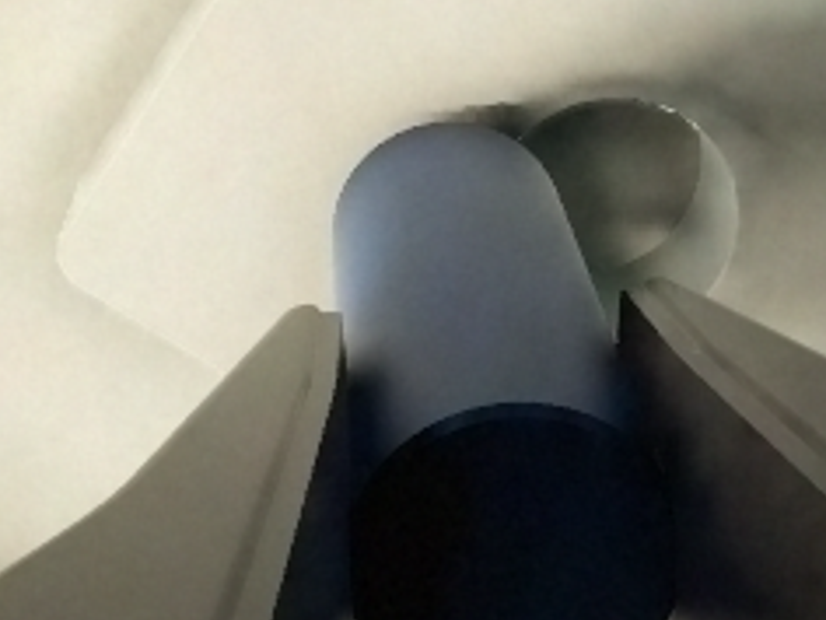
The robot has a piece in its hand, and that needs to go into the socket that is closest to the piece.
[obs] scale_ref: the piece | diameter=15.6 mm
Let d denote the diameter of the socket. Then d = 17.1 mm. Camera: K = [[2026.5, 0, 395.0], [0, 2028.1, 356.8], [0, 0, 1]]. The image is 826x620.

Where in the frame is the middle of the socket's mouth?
x=610, y=223
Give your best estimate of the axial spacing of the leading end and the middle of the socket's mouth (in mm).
1.0 mm
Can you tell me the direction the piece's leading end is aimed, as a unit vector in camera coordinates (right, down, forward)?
[-0.04, -0.36, 0.93]
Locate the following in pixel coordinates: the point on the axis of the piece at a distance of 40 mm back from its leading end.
x=498, y=481
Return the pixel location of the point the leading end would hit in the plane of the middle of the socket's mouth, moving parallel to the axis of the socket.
x=446, y=226
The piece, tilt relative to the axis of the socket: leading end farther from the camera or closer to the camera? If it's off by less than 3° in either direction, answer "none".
none
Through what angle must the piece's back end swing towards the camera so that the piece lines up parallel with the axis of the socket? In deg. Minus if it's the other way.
-1
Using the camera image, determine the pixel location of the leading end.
x=447, y=231
